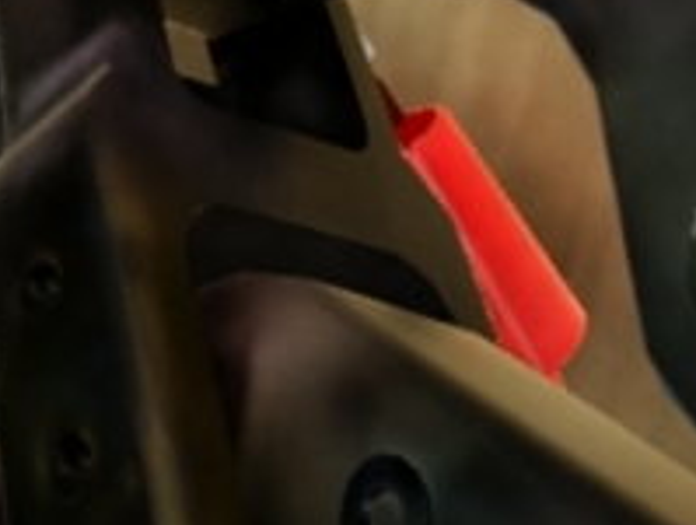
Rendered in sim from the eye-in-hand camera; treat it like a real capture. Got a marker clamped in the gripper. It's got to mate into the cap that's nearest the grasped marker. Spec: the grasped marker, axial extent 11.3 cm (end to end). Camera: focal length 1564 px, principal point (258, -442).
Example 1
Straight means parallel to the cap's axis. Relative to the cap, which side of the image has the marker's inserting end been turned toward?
Right
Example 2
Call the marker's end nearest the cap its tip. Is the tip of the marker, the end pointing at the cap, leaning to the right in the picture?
Yes
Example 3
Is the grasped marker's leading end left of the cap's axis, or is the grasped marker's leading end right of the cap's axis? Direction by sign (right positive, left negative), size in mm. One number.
2.9
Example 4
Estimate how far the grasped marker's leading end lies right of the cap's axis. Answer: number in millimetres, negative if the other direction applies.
2.9
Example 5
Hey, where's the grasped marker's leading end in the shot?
(396, 123)
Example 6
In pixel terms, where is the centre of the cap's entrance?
(376, 150)
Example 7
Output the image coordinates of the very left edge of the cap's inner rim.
(315, 189)
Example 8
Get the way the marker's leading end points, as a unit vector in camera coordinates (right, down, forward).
[0.70, 0.72, 0.03]
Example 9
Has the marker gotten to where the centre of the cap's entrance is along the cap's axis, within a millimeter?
yes
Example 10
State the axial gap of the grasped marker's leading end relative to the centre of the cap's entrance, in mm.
0.8 mm
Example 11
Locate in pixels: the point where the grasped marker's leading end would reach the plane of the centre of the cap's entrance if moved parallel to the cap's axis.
(400, 130)
